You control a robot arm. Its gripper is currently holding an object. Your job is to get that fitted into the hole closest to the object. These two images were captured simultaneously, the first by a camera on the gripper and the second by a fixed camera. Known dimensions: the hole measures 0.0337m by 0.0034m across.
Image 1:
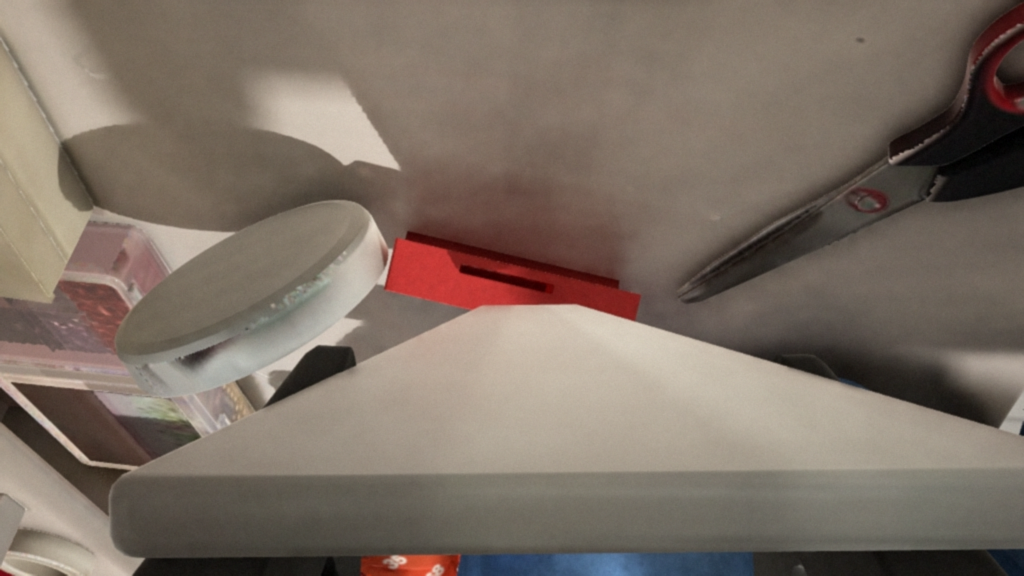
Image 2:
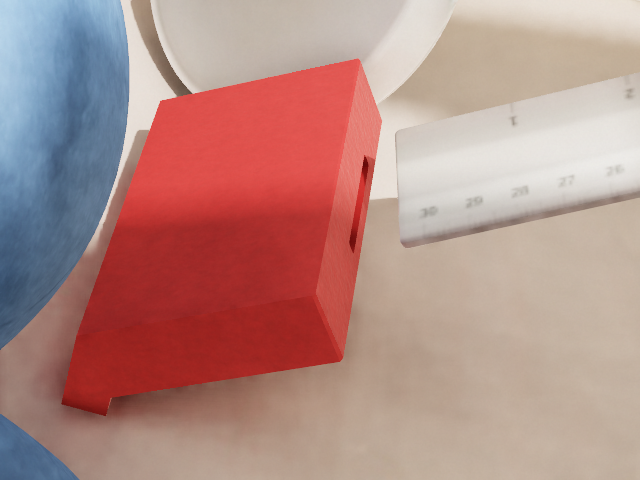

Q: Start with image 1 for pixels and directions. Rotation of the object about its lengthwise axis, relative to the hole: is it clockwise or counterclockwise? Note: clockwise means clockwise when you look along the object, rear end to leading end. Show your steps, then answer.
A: Across its leading end, its midline runs from (480, 309) to (578, 308)
Matched to the hole, that would run from (481, 297) to (577, 319)
So it's rolled about 14° counterclockwise
Answer: Counterclockwise

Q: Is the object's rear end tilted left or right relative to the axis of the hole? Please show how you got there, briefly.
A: Leading end at (529, 308)
50 mm back along its center line: (531, 312)
If it were straight, that would be at (541, 313)
The difference has a component of 10.3 px left
At about 3.47 px/mm, that's 10.3 / 3.47 = 3.0 mm
Its rear end leans asin(3.0 / 50) = 3° that way, so its leading end points right
Answer: Left

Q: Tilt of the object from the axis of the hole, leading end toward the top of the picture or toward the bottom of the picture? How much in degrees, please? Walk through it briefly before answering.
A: Leading end at (529, 308)
50 mm back along its center line: (531, 312)
If it were straight, that would be at (541, 313)
The difference has a component of 1.3 px toward the top of the picture
At about 3.48 px/mm, that's 1.3 / 3.48 = 0.4 mm
Its rear end leans asin(0.4 / 50) = 0° that way
Answer: 0°

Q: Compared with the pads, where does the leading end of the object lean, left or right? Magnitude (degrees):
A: 0°

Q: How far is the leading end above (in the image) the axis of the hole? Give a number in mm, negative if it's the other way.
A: -10.1

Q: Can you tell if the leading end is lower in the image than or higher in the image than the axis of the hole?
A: Lower

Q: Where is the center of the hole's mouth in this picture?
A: (506, 278)

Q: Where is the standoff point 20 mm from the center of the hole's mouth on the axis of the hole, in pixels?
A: (509, 278)

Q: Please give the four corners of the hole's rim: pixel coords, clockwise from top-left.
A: (460, 263), (554, 284), (552, 294), (458, 272)

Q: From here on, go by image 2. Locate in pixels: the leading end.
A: (397, 188)

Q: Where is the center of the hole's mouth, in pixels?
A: (359, 202)

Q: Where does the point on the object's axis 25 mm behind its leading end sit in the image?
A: (509, 163)

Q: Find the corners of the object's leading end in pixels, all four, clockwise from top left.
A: (393, 129), (396, 137), (402, 251), (399, 244)

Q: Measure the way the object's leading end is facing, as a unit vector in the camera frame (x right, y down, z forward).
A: [-0.95, 0.21, 0.25]

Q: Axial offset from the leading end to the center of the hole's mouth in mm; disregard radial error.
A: 12.5 mm

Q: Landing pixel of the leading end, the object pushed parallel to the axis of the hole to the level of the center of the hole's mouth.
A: (343, 199)

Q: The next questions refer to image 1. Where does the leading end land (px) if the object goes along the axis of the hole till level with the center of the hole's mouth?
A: (527, 307)

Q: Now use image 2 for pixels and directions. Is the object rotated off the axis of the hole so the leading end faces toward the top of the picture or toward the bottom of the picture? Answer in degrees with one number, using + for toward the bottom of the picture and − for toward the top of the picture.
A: 2

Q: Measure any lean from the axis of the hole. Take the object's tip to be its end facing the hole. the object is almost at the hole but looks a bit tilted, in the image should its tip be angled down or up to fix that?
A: its tip should be angled up.

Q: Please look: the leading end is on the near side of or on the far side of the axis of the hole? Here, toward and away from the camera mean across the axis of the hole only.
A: Near side

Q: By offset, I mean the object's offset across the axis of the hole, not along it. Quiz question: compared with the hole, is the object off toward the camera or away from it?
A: Toward it
